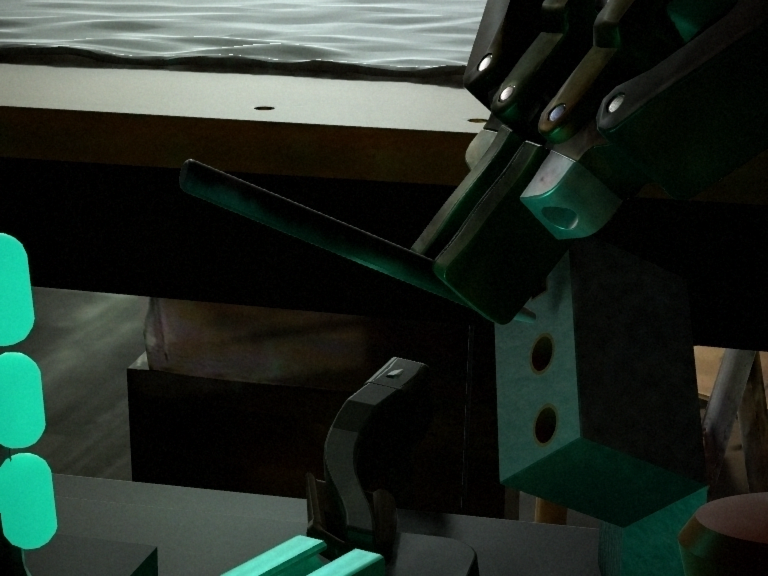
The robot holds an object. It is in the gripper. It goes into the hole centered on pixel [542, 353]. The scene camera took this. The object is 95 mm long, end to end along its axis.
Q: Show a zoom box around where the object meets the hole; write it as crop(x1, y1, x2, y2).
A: crop(460, 210, 630, 380)
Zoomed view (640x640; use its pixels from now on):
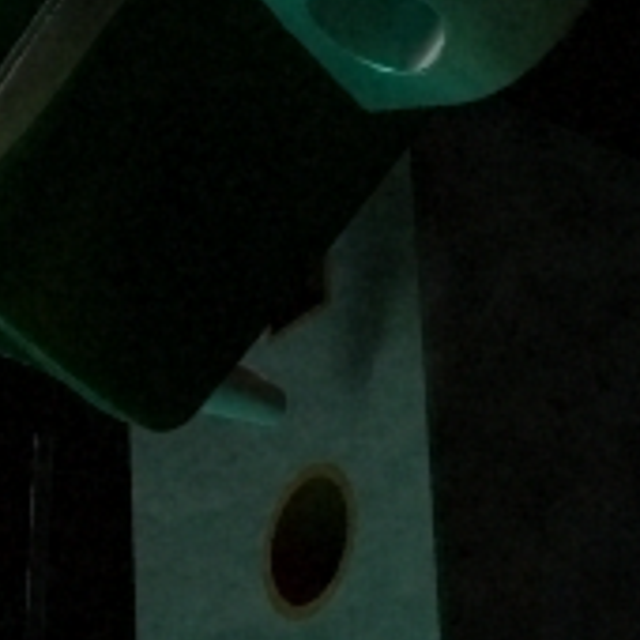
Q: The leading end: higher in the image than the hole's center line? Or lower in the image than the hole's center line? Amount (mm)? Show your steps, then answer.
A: Leading end at (278, 407), hole at (309, 540)
Gap along the axis ≈ 6.1 mm
Pushed straight in, it lands at (352, 438)
Its miss has a component of 111.4 px up in the image
Scale that way ≈ 16.03 px/mm
Offset = 111.4 / 16.03 = 6.9 mm
Final answer: Higher, 6.9 mm
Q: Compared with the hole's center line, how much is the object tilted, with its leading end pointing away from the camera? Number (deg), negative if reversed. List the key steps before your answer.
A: If it were straight, the object would be seen about 55° from end-on
It's seen about 56° from end-on
Its rear end leans 56 - 55 = 1° away from the camera, so its leading end points toward the camera
Final answer: -1
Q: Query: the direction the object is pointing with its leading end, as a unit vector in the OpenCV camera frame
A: [0.81, 0.32, 0.49]
